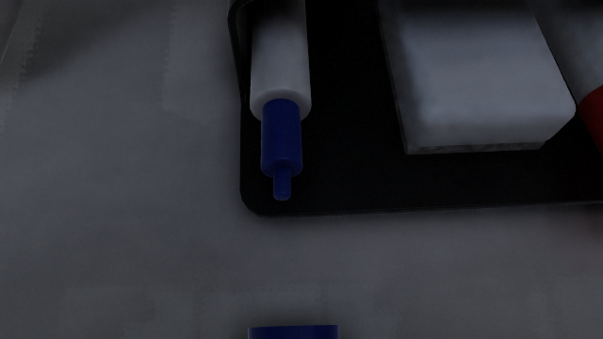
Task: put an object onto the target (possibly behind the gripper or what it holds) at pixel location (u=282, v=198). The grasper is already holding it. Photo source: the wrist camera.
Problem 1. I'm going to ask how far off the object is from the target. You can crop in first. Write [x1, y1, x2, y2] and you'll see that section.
[170, 79, 430, 339]
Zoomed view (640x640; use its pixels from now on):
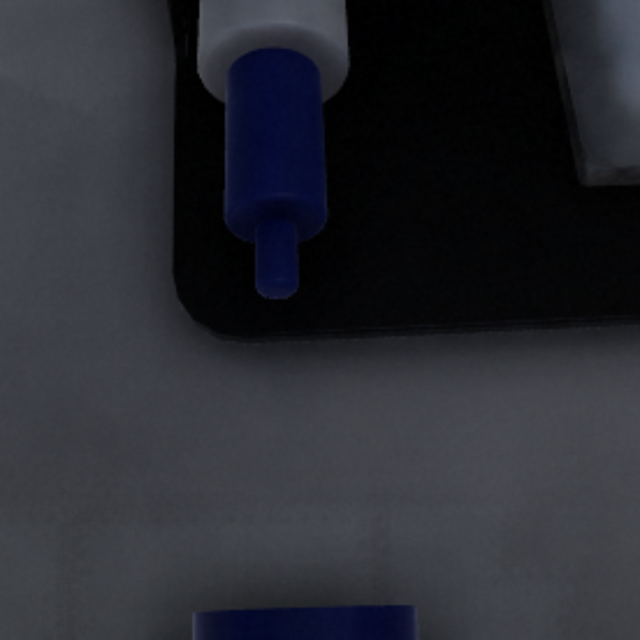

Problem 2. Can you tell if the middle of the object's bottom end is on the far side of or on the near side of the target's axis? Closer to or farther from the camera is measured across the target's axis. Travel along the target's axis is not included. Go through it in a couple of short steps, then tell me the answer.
Leading end at [305, 609], target at [277, 293]
Gap along the axis ≈ 30.7 mm
Pushed straight on, it lands at [292, 282]
Its miss has a component of 10.0 px to the near side
Scale that way ≈ 4.14 px/mm
Offset = 10.0 / 4.14 = 2.4 mm
Answer: Near side

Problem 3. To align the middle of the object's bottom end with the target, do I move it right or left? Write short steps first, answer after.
Leading end at [305, 609], target at [277, 293]
Gap along the axis ≈ 30.7 mm
Pushed straight on, it lands at [292, 282]
Its miss has a component of 15.2 px right
Scale that way ≈ 9.91 px/mm
Offset = 15.2 / 9.91 = 1.5 mm
Answer: Left

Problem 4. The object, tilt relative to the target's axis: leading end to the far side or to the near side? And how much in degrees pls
Near side, 6°
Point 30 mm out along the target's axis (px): [287, 605]
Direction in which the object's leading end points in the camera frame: [-0.03, -0.92, 0.38]
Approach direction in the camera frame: [-0.05, -0.88, 0.47]
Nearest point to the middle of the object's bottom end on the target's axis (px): [287, 614]
